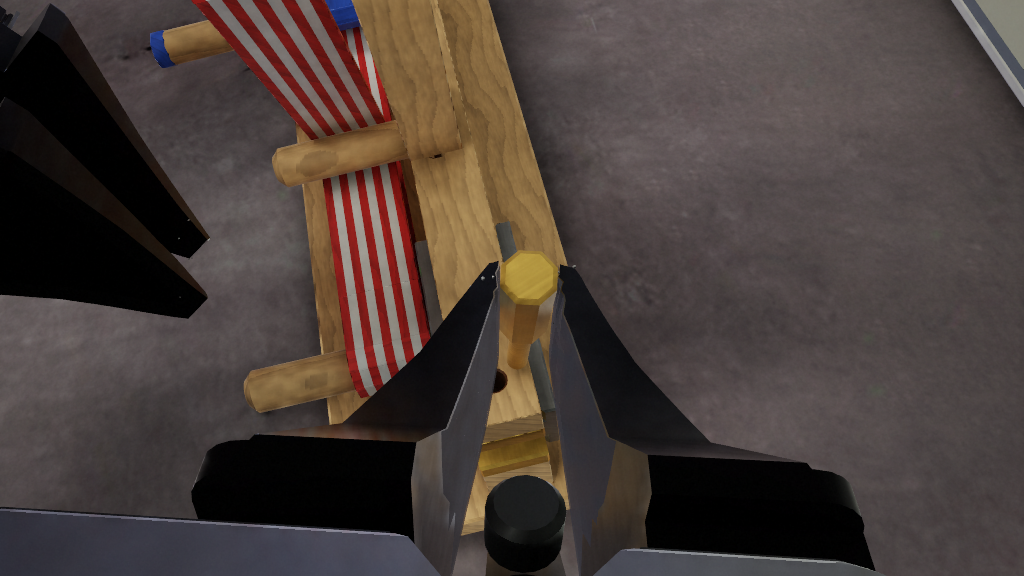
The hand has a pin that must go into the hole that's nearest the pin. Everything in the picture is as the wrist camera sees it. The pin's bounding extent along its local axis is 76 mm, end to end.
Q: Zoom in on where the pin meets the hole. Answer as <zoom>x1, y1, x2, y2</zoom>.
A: <zoom>450, 270, 580, 400</zoom>
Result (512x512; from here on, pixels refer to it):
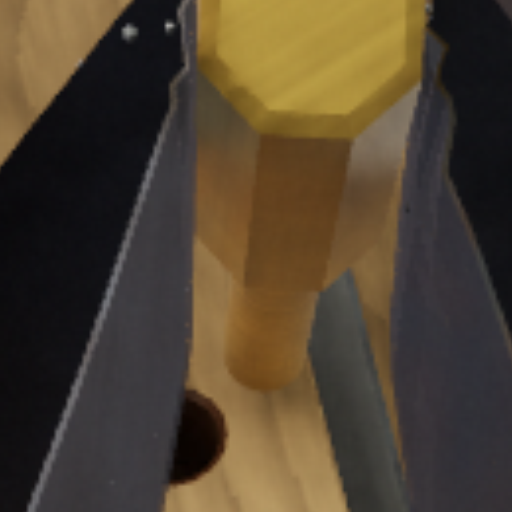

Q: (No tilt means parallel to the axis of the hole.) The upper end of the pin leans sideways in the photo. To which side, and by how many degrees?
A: Right, 4°

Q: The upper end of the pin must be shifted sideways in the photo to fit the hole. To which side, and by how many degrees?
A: Left, 4°

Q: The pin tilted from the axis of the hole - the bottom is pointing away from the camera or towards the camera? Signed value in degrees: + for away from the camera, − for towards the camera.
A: 14

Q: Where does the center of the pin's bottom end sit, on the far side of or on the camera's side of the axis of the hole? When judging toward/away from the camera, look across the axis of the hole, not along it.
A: Far side
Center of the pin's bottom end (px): (263, 355)
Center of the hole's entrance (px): (173, 434)
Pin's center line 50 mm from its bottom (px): (291, 164)
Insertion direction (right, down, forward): [0.09, 0.50, 0.86]
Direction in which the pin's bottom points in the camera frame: [-0.03, 0.30, 0.95]
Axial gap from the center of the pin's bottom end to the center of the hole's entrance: 2 mm
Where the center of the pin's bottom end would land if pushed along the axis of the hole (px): (266, 366)
